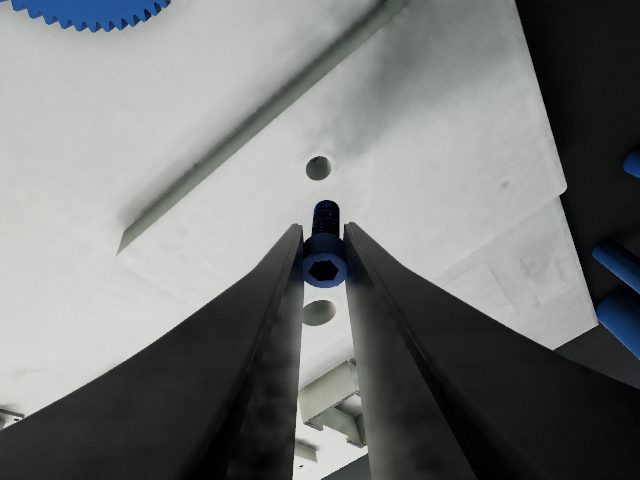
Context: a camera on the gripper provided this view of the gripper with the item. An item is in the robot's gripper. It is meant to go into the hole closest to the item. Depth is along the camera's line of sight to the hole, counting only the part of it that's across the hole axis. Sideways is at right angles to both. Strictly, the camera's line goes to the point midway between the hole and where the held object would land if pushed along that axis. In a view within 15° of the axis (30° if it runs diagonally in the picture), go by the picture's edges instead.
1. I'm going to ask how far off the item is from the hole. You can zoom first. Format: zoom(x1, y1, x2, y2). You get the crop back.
zoom(260, 100, 440, 280)
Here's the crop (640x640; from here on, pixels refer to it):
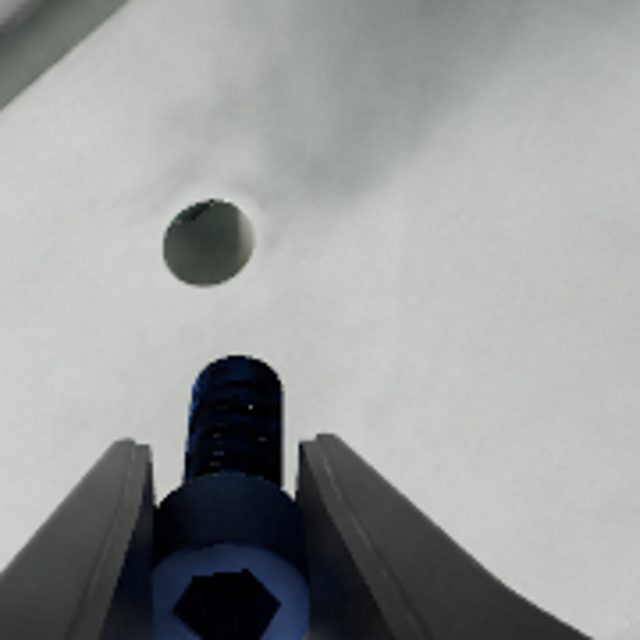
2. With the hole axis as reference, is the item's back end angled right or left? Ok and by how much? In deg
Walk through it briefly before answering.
Leading end at (237, 391)
20 mm back along its center line: (230, 533)
If it were straight, that would be at (299, 531)
The difference has a component of 63.2 px left
At about 13.04 px/mm, that's 63.2 / 13.04 = 4.8 mm
Its back end leans asin(4.8 / 20) = 14° that way, so its leading end points right
So: Left, 14°
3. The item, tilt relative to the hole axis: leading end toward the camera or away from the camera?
Away
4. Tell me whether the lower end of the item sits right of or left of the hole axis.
Left
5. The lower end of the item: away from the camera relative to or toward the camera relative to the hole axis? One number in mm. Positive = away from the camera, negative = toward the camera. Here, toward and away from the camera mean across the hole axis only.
5.1
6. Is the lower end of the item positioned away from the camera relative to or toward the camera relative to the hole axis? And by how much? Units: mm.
Away, 5.1 mm
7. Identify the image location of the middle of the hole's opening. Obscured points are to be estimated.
(209, 244)
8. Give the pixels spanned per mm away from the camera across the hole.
9.2
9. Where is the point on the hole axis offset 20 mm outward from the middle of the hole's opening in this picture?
(262, 351)
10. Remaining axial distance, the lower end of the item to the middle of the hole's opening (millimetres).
16.6 mm
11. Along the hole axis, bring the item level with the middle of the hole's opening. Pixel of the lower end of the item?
(197, 301)
